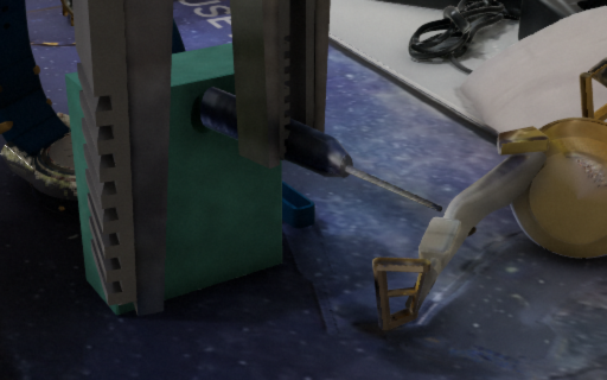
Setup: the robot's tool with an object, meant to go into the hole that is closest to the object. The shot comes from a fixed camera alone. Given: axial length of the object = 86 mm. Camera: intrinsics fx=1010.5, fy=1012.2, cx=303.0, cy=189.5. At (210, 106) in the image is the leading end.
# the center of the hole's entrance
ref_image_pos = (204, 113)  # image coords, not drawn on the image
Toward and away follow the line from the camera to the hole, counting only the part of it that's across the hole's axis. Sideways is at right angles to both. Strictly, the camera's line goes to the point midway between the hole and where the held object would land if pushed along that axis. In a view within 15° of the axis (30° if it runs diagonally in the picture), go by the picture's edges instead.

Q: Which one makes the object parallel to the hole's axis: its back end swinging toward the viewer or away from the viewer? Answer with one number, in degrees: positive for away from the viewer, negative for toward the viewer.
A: -8.5
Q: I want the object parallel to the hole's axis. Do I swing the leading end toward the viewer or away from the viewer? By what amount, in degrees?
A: 8.5 degrees away
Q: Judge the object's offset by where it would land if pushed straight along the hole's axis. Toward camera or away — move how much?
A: 4.7 mm away from the camera.
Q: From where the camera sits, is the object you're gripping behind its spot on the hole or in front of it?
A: In front
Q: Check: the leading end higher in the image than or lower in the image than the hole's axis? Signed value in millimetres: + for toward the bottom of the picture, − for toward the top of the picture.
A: -2.5
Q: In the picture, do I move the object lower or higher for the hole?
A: Move it lower in the picture.
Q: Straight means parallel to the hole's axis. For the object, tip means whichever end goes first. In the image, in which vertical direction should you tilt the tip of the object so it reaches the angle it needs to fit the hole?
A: Up
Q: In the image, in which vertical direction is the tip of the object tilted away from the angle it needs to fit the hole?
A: Down
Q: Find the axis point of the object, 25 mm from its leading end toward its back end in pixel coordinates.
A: (268, 131)
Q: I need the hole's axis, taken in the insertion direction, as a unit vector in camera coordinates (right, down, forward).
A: [-0.54, -0.38, 0.75]
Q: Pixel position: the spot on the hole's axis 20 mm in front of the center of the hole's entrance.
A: (237, 135)
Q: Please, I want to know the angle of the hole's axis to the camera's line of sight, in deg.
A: 34.0
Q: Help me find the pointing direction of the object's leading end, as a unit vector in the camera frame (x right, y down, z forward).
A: [-0.70, -0.32, 0.64]
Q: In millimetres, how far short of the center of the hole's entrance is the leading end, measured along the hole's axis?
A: 7.8 mm
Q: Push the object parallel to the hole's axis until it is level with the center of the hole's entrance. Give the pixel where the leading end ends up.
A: (197, 98)
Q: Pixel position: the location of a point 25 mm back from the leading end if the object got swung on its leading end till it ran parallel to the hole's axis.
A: (253, 135)
